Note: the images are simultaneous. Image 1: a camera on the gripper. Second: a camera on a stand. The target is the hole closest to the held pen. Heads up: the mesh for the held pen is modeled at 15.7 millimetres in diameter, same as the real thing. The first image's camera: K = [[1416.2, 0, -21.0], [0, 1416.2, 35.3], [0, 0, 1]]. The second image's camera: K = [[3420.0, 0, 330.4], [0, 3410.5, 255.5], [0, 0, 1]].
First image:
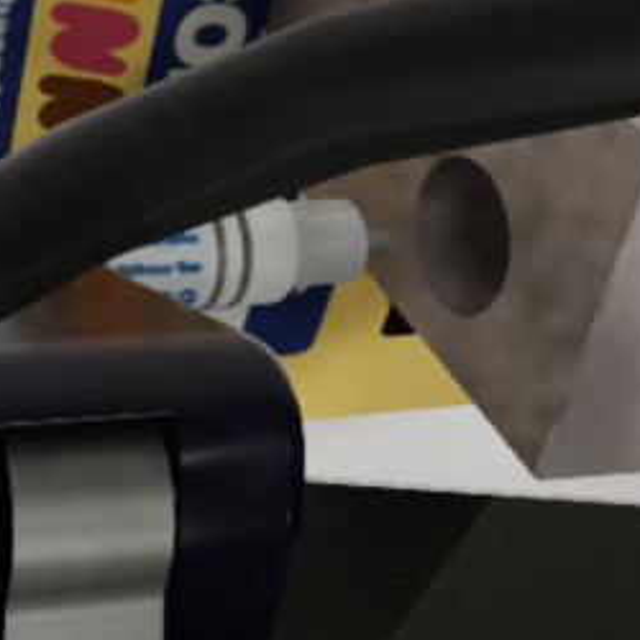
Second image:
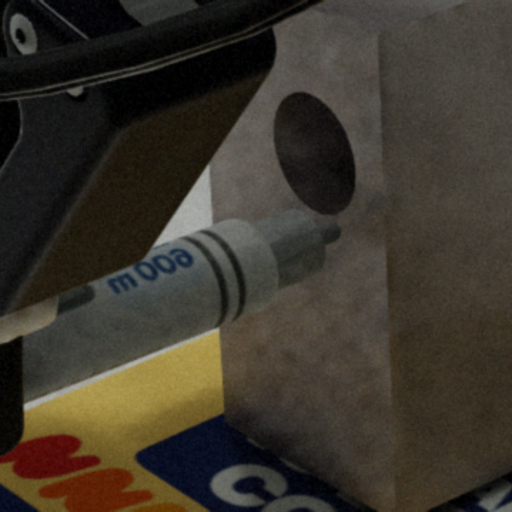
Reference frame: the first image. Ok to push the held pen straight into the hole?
No. Move the held pen 13 mm closer to the camera. Then guide it straight in.
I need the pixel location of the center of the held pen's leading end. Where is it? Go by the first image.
(394, 238)
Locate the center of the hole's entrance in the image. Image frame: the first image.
(459, 235)
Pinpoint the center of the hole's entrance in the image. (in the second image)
(314, 153)
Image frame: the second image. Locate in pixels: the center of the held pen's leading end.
(338, 228)
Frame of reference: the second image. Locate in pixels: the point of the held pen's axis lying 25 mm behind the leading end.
(221, 273)
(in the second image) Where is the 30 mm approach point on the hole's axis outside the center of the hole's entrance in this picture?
(169, 207)
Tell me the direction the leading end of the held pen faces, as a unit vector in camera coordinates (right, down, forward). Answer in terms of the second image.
[0.76, -0.29, 0.58]
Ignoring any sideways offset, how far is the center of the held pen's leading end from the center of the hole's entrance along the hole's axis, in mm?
2 mm
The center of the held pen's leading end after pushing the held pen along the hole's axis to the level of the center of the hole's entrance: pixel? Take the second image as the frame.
(346, 226)
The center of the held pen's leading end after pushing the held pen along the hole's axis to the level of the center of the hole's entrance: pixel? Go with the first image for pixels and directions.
(404, 238)
